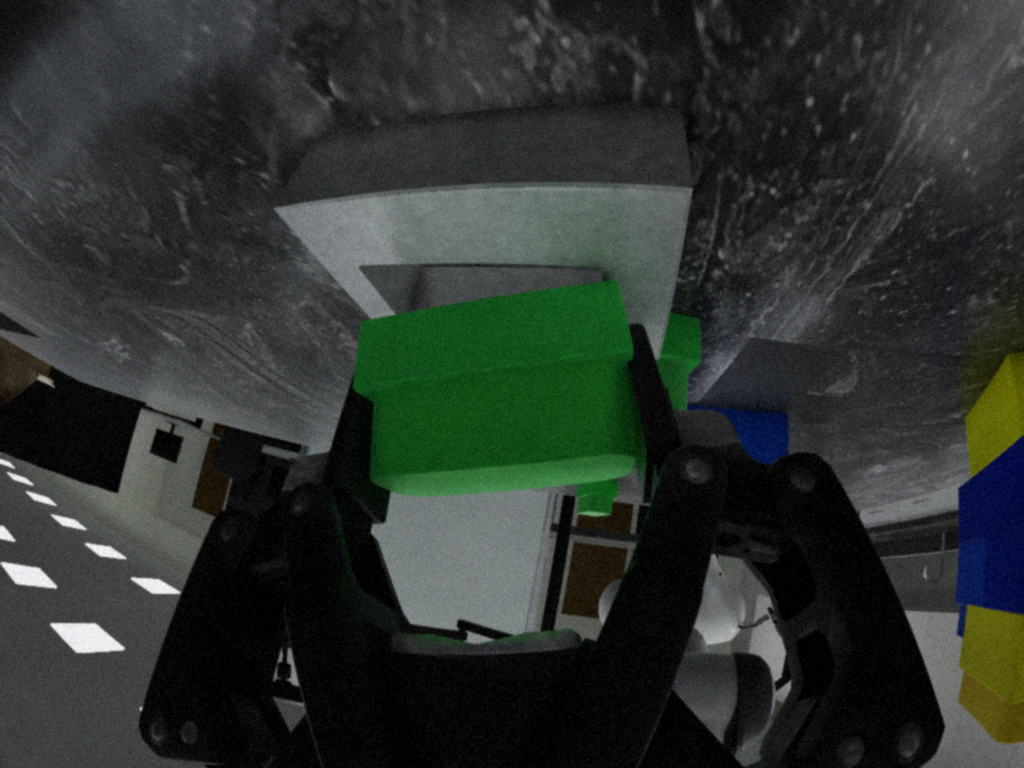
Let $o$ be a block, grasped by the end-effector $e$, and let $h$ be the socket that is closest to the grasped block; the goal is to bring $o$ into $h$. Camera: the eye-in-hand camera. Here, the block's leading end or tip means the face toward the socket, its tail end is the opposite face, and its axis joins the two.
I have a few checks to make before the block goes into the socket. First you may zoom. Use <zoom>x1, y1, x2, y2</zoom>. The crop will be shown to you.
<zoom>220, 140, 720, 640</zoom>
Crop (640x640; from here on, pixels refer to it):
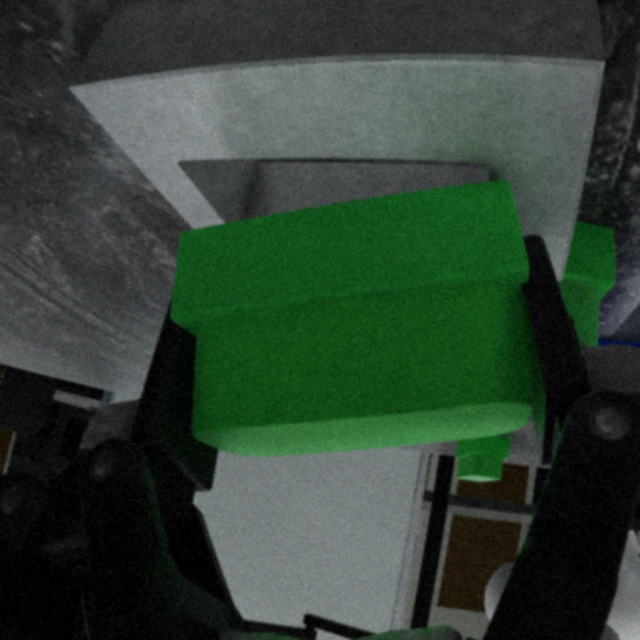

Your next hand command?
Tilt the block's tail end 12 degrees left and 6 degrees away from the camera, pivoting on its leading end. Shift the block 5 mm left and 2 mm away from the camera. Then guide it straight in.

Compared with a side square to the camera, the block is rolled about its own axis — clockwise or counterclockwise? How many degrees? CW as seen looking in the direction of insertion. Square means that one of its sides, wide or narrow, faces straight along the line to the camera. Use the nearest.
Counterclockwise, 11 degrees
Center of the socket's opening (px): (337, 204)
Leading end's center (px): (353, 245)
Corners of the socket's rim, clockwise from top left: (175, 160), (488, 162), (492, 250), (235, 235)
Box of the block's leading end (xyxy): [177, 177, 510, 298]
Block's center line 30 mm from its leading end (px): (360, 389)
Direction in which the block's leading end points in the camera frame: [-0.06, -0.91, 0.41]
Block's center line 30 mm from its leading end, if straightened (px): (323, 389)
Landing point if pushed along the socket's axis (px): (362, 203)
